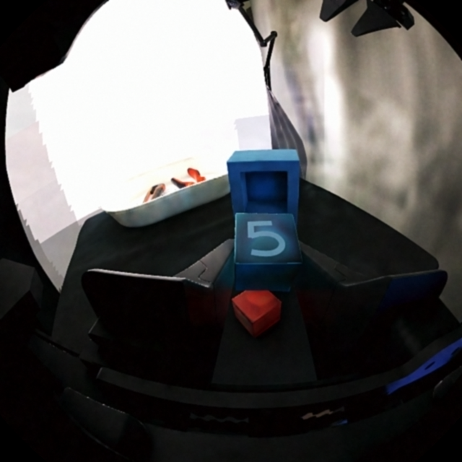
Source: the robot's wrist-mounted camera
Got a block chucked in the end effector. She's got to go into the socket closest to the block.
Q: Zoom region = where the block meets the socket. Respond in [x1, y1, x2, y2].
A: [180, 120, 380, 320]
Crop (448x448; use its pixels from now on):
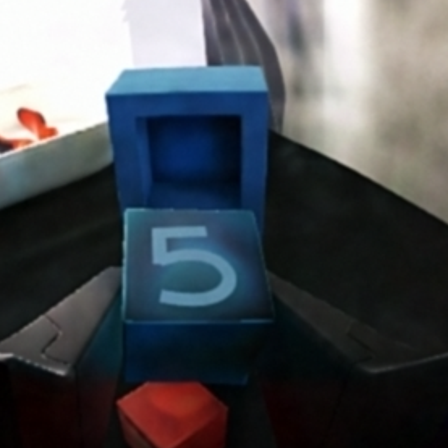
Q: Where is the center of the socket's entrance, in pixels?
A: (191, 163)
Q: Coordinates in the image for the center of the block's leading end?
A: (184, 249)
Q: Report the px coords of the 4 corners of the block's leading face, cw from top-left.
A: (125, 207), (253, 209), (231, 283), (125, 282)
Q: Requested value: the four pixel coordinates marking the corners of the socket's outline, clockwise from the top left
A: (134, 116), (243, 114), (242, 209), (144, 207)
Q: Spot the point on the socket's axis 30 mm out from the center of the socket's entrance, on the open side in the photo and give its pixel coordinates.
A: (182, 215)
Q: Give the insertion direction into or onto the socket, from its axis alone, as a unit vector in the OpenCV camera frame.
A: [0.21, -0.59, 0.78]
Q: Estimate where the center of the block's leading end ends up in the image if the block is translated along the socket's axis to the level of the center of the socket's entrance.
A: (193, 183)
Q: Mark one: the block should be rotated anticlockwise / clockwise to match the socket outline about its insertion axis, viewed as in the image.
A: anticlockwise
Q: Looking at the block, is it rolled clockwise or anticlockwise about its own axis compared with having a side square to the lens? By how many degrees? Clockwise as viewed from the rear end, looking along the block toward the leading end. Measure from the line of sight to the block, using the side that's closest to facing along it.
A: Clockwise, 8.6°
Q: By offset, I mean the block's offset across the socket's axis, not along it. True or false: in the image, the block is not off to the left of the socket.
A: True
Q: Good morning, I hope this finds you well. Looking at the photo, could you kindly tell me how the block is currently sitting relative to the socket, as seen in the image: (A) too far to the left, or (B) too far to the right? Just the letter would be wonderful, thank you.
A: B
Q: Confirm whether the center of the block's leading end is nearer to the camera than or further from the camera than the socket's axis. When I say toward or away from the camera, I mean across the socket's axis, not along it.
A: Further
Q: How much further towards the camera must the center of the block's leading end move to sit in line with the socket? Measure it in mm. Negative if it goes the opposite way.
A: +6.5
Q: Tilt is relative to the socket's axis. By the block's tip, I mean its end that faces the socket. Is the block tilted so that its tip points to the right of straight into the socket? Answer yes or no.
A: no
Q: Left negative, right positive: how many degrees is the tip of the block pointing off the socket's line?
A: -10.6°
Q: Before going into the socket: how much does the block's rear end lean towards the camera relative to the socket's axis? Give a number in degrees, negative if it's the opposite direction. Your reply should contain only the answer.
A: -13.2
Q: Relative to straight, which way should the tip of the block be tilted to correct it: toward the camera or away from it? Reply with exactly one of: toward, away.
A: away
